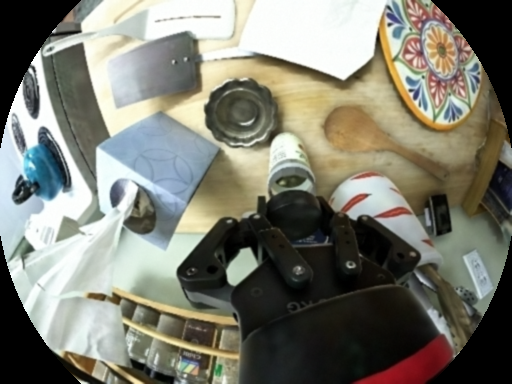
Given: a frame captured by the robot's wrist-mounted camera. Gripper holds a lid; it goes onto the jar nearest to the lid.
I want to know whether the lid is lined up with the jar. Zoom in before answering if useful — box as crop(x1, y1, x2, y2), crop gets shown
crop(220, 150, 330, 260)
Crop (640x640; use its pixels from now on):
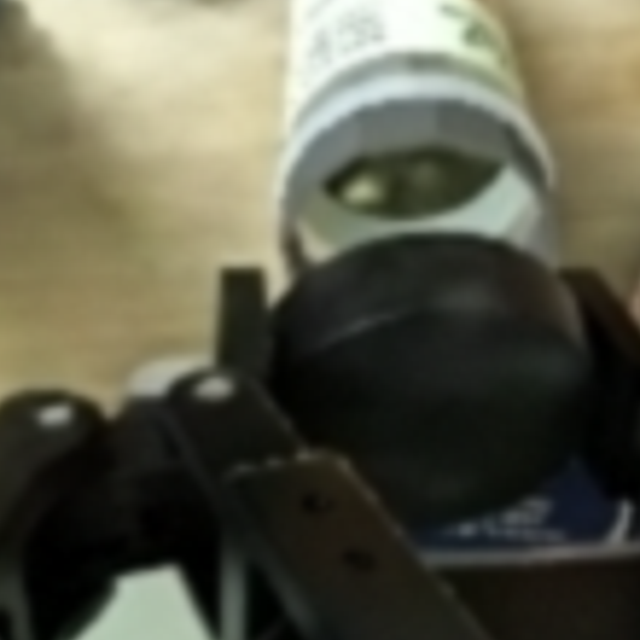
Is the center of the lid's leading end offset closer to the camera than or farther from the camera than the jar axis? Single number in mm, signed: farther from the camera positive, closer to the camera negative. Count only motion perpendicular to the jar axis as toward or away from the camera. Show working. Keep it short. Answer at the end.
Leading end at [416, 359], jar at [420, 253]
Gap along the axis ≈ 14.8 mm
Pushed straight on, it lands at [411, 296]
Its miss has a component of 42.1 px farther from the camera
Scale that way ≈ 4.75 px/mm
Offset = 42.1 / 4.75 = 8.9 mm
Answer: +8.9
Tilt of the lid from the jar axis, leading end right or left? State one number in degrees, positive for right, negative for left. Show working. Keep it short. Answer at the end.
Leading end at [416, 359]
10 mm back along its center line: [425, 407]
If it were straight, that would be at [420, 406]
The difference has a component of 5.2 px right
At about 6.76 px/mm, that's 5.2 / 6.76 = 0.8 mm
Its back end leans asin(0.8 / 10) = 5° that way, so its leading end points left
Answer: -5
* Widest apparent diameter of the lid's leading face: 328 px
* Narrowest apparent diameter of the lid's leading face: 228 px
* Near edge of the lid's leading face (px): [405, 231]
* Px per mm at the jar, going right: 6.2
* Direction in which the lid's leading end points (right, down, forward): [0.01, -0.64, 0.77]
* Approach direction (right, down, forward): [0.09, -0.61, 0.79]
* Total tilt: 5°
